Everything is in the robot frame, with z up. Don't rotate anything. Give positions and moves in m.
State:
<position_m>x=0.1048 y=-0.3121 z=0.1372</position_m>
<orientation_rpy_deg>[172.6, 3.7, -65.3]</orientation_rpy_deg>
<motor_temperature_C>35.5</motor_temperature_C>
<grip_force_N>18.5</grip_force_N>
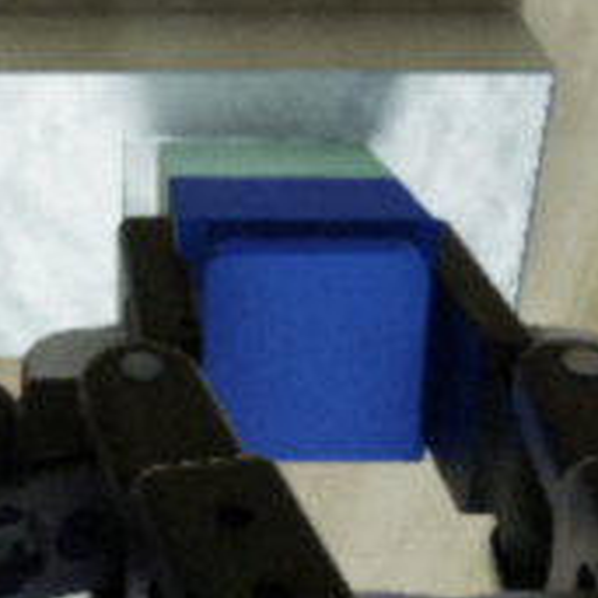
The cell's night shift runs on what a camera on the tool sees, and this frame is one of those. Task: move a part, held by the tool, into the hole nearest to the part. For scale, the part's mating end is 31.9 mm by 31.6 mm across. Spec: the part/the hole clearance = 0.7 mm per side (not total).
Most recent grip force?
18.5 N

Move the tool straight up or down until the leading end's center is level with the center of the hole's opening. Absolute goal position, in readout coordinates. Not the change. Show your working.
Now at x=0.1048 y=-0.3121 z=0.1372
Move by x=0.0000 y=0.0000 z=-0.0075
x: 0.1048 + 0.0000 = 0.1048
y: -0.3121 + 0.0000 = -0.3121
z: 0.1372 - 0.0075 = 0.1297
Final answer: x=0.1048 y=-0.3121 z=0.1297

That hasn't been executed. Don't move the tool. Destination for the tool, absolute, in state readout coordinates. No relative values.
x=0.1048 y=-0.3121 z=0.1372
